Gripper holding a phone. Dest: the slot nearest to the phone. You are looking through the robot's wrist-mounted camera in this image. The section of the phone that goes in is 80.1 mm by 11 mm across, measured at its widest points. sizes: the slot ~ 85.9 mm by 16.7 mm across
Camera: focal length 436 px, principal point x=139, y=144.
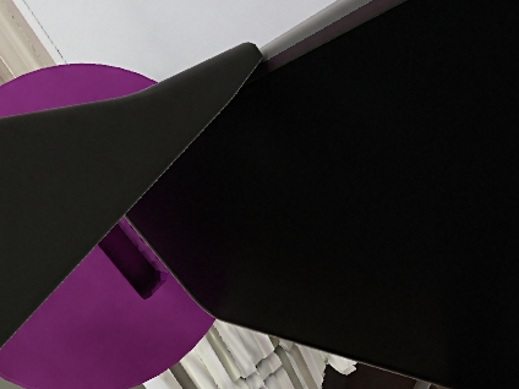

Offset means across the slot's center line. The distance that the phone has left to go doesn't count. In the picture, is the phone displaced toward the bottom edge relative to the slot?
Yes
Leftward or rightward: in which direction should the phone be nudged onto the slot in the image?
Leftward
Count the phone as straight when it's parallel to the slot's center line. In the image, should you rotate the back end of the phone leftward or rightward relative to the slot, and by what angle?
Leftward, 5°
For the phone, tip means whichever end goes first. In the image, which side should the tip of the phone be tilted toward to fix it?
Right
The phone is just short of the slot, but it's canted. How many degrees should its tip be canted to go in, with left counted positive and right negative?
-5°
